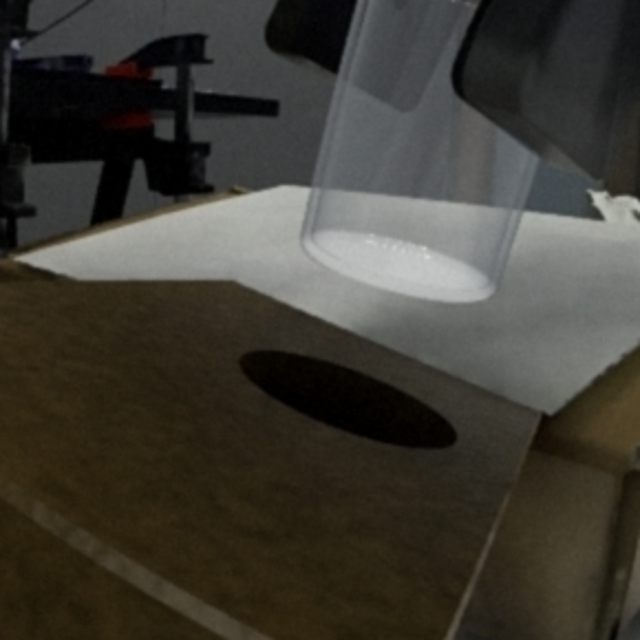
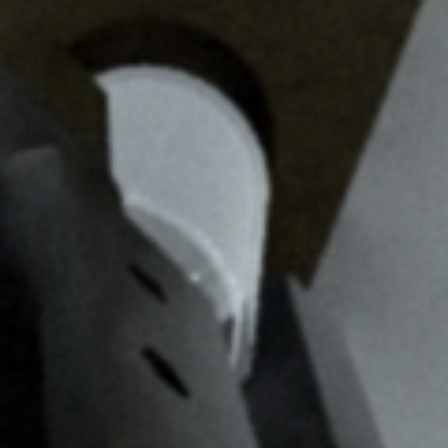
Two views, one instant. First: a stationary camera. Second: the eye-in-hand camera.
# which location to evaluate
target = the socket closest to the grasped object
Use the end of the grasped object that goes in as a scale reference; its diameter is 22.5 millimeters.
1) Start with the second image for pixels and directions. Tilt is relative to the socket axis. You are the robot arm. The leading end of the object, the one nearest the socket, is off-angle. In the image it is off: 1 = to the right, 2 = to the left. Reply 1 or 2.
1

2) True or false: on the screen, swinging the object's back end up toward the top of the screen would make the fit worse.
False
